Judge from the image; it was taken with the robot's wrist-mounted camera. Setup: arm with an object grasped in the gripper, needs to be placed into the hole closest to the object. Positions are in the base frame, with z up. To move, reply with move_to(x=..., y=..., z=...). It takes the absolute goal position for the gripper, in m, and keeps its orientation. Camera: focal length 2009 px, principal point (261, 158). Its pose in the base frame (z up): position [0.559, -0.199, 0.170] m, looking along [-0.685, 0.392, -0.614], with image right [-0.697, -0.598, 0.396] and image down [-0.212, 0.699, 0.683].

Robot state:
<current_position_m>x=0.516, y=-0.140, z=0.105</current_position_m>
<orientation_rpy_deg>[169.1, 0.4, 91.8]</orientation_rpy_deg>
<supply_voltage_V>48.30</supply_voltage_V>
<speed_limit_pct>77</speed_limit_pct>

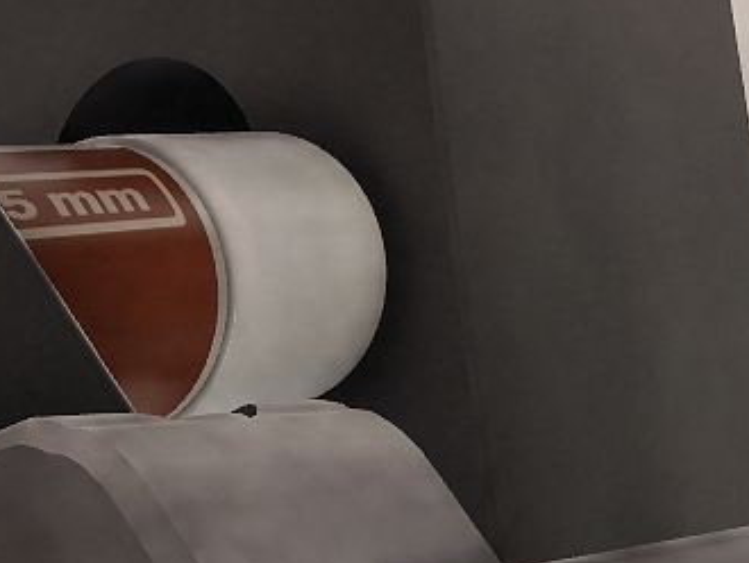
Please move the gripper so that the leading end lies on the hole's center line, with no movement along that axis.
move_to(x=0.519, y=-0.135, z=0.094)

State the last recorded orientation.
[169.1, 0.4, 91.8]

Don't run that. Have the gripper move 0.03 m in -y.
move_to(x=0.516, y=-0.170, z=0.105)
